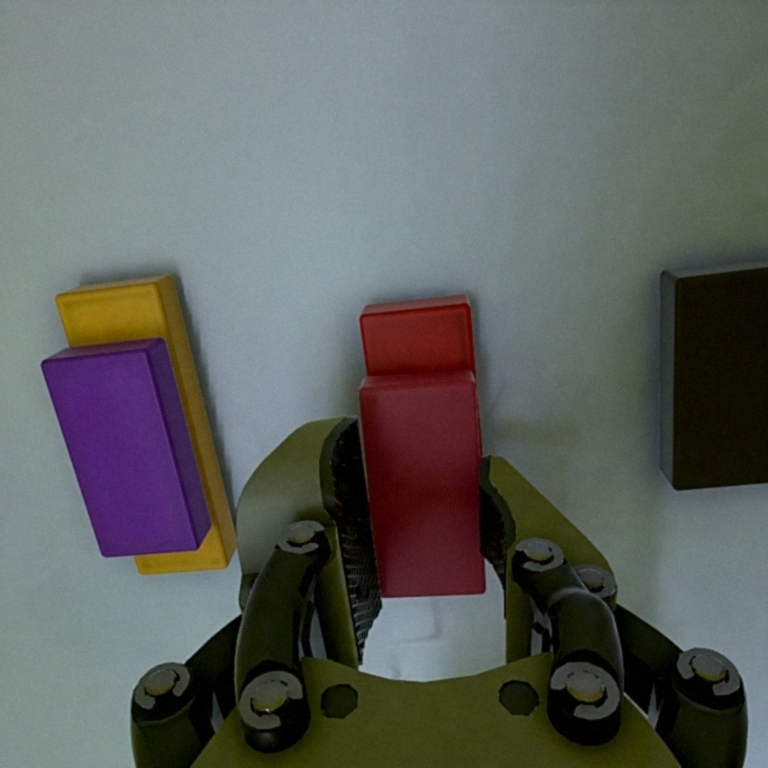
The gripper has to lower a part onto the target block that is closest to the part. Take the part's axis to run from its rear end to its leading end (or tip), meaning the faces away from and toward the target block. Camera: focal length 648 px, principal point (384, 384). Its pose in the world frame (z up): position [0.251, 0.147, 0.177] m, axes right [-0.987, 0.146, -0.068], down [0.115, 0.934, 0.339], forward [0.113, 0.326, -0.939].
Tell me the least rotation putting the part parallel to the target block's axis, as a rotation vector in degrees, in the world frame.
[-5, 1, 0]

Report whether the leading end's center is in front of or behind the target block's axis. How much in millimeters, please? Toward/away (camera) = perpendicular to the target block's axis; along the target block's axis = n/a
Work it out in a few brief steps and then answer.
Leading end at (424, 476), target block at (425, 416)
Gap along the axis ≈ 3.4 mm
Pushed straight on, it lands at (424, 470)
Its miss has a component of 54.9 px away from the viewer
Scale that way ≈ 3.28 px/mm
Offset = 54.9 / 3.28 = 16.7 mm
So: behind, 16.7 mm

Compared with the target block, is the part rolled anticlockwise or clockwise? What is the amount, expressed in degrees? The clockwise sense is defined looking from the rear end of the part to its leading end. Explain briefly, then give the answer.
Across its leading end, its midline runs from (372, 479) to (478, 473)
Matched to the target block, that would run from (372, 481) to (477, 472)
So it's rolled about 2° clockwise
So: clockwise, 2°

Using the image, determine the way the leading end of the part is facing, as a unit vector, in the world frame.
[0.02, 0.08, -1.00]

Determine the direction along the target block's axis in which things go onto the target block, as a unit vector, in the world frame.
[0.00, 0.00, -1.00]

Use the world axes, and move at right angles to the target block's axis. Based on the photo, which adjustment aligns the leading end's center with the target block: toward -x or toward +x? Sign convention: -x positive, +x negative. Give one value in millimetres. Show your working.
Move to the right ≈ -0.1 mm, along [-0.99, 0.14, 0.00]
Move away from the viewer ≈ -16.7 mm, along [0.14, 0.99, 0.00]
x: -0.1 × -0.99 + -16.7 × 0.14 = -2.2 mm
So: 2.2

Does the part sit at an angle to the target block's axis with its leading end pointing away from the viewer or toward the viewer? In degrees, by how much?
away, 5°

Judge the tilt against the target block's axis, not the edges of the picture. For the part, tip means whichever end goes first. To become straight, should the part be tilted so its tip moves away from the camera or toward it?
It should be tilted so its tip moves toward the camera.

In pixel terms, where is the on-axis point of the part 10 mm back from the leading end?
(424, 491)

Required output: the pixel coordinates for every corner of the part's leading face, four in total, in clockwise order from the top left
(362, 375), (472, 368), (482, 570), (381, 574)

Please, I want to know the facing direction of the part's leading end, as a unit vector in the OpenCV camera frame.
[0.06, -0.26, 0.96]

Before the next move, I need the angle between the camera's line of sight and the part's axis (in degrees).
23°

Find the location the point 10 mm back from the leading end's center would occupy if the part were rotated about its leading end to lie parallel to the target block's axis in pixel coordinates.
(424, 494)
